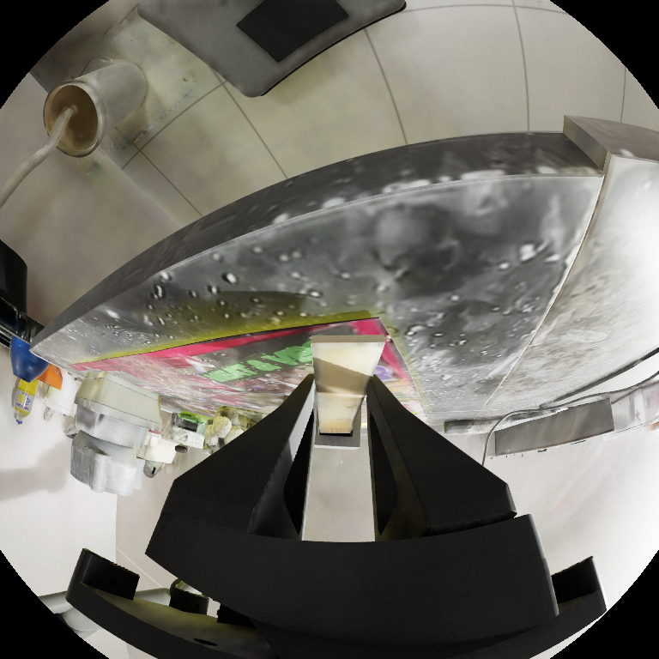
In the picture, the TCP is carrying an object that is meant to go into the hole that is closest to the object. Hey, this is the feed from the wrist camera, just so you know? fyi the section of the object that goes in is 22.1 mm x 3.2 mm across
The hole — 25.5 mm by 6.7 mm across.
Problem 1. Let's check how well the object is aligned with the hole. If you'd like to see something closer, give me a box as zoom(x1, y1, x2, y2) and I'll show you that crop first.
zoom(280, 390, 380, 490)
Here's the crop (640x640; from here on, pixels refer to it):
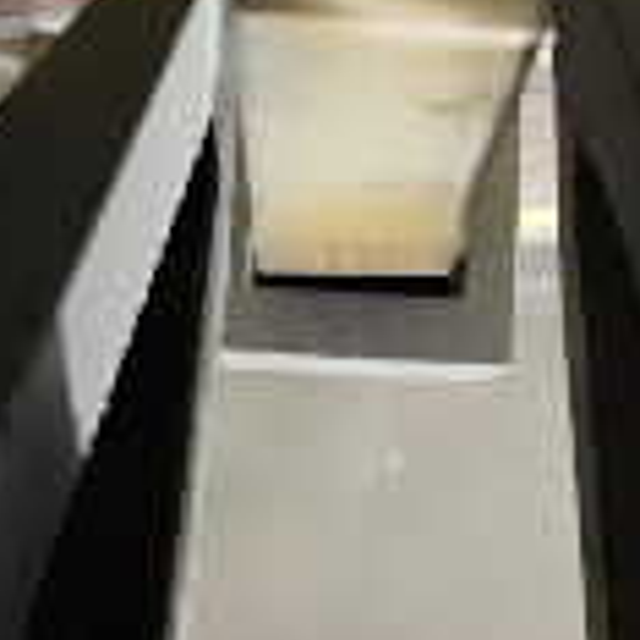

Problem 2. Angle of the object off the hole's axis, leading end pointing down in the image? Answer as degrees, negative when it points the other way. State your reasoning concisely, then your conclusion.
Leading end at [353, 262]
50 mm back along its center line: [367, 145]
If it were straight, that would be at [366, 205]
The difference has a component of 61.0 px up in the image
At about 11.21 px/mm, that's 61.0 / 11.21 = 5.4 mm
Its back end leans asin(5.4 / 50) = 6° that way, so its leading end points down in the image
Answer: 6

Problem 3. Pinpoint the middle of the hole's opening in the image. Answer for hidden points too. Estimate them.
[356, 264]

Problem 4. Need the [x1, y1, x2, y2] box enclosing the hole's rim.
[244, 229, 467, 298]

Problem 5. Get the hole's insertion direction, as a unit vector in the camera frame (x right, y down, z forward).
[0.00, 0.46, 0.89]

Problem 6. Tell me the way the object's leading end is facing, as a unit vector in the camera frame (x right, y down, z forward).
[0.00, 0.55, 0.84]

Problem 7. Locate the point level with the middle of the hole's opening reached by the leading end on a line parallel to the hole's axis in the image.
[353, 264]
